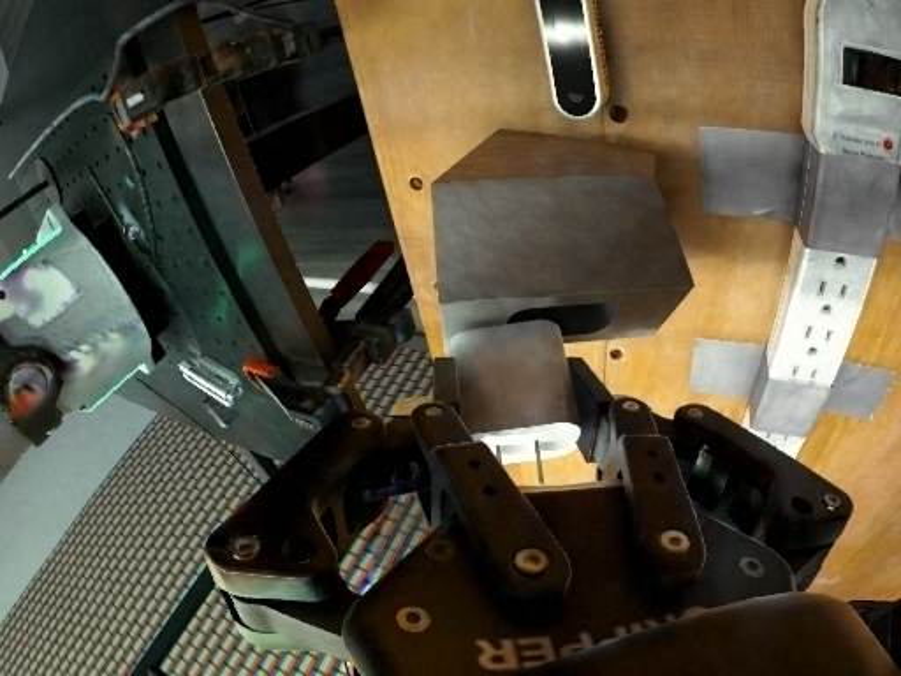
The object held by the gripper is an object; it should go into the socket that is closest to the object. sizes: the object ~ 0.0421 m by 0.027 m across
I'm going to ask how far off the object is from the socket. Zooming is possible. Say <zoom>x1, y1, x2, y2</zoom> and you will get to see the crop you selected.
<zoom>310, 220, 710, 620</zoom>
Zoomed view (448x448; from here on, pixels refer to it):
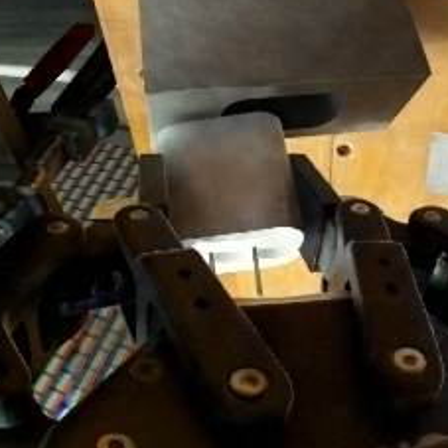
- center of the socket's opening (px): [282, 114]
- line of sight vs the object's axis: 53 degrees
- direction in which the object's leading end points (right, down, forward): [-0.03, -0.78, 0.62]
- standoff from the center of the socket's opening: 0.73 cm
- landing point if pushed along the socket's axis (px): [217, 122]
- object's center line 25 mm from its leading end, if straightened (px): [228, 213]

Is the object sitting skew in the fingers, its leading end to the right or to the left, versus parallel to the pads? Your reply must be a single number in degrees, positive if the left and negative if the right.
0

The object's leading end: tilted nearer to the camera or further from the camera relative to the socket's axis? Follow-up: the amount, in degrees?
15 degrees further

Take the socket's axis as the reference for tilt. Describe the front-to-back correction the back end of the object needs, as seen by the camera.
Leaning away from the camera

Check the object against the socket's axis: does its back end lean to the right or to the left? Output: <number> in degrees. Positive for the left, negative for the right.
-1

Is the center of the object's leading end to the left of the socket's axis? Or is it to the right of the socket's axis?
left

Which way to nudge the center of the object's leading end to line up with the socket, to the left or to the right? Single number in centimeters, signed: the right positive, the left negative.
2.25

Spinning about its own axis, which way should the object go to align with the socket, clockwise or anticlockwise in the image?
It should go clockwise.

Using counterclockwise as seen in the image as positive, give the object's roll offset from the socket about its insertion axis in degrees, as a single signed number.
9

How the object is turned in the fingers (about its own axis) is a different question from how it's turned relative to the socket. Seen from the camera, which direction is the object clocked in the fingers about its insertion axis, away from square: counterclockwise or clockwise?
counterclockwise

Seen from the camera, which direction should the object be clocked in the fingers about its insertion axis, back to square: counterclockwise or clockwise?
clockwise
